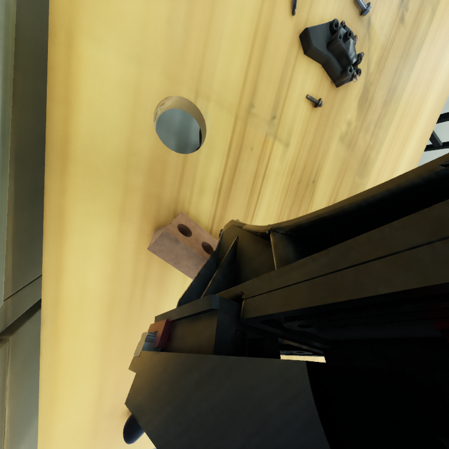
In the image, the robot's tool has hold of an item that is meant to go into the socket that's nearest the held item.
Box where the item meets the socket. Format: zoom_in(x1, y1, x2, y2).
zoom_in(170, 190, 270, 290)
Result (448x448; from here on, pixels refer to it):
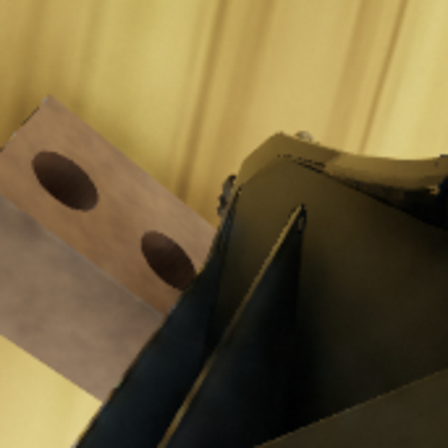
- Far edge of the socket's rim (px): (182, 248)
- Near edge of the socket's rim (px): (155, 273)
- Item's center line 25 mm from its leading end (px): (299, 143)
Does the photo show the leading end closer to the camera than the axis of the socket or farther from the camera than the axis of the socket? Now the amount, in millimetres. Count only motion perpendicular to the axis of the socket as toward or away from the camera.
Farther, 5 mm
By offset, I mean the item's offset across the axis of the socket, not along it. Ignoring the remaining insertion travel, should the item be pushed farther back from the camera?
No.
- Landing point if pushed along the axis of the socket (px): (179, 254)
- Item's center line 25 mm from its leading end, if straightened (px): (307, 136)
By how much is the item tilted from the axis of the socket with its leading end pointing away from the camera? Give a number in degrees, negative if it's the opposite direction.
14
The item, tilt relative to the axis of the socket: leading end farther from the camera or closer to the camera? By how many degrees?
Farther, 14°
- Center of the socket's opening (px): (169, 260)
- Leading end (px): (223, 214)
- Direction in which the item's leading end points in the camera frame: [-0.61, 0.60, 0.52]
